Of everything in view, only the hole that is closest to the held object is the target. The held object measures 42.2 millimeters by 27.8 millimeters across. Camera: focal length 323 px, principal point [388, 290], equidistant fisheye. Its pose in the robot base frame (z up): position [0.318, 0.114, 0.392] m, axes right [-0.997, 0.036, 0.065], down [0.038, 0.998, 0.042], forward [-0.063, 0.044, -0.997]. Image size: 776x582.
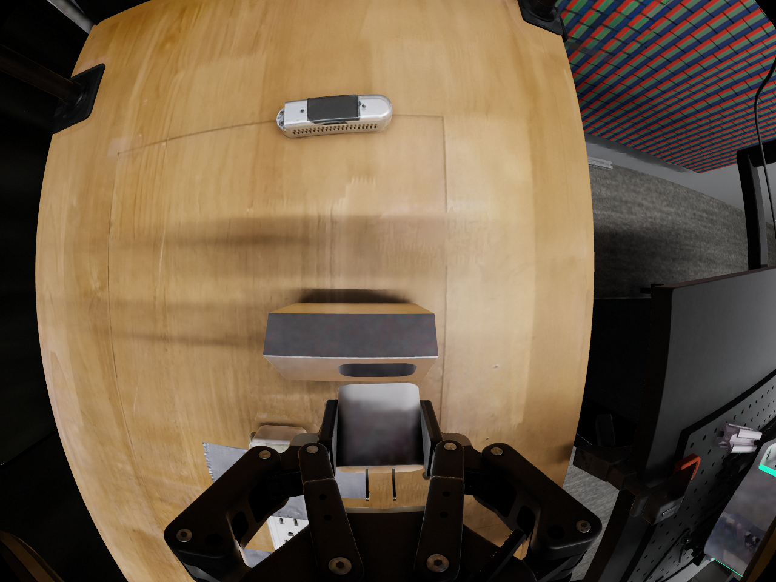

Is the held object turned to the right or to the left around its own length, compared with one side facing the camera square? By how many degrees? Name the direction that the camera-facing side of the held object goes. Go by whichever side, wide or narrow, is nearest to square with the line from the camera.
left, 2 degrees
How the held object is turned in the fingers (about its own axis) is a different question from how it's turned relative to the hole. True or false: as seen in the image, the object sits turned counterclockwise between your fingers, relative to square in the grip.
True
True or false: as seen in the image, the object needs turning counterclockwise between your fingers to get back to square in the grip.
False
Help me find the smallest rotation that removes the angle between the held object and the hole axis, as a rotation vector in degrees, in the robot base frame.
[-10, 0, 0]
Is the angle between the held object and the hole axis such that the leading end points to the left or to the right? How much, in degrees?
0 degrees
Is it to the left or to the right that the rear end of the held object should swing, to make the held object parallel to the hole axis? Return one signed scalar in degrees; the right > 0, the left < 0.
0
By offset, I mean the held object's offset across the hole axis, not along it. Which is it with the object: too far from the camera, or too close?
Too close to the camera, 6 mm.
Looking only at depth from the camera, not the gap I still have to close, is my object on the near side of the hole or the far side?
It's on the near side.
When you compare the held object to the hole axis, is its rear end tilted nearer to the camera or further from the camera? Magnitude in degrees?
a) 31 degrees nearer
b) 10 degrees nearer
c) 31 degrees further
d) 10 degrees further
b
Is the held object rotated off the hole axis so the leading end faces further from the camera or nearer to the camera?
further
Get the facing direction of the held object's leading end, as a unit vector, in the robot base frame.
[-0.04, -0.75, -0.67]
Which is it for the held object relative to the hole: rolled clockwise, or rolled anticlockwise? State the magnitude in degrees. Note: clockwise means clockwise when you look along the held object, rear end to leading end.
anticlockwise, 3 degrees
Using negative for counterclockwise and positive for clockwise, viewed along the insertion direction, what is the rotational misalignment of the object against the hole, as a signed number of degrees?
-3°
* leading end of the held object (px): [378, 392]
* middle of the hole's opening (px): [377, 370]
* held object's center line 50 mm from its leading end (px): [380, 485]
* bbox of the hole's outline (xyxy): [338, 363, 416, 377]
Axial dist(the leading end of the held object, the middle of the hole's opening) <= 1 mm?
no
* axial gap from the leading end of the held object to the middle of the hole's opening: 14 mm
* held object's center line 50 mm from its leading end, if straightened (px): [380, 485]
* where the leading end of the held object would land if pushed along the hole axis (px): [378, 367]
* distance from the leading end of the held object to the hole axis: 6 mm
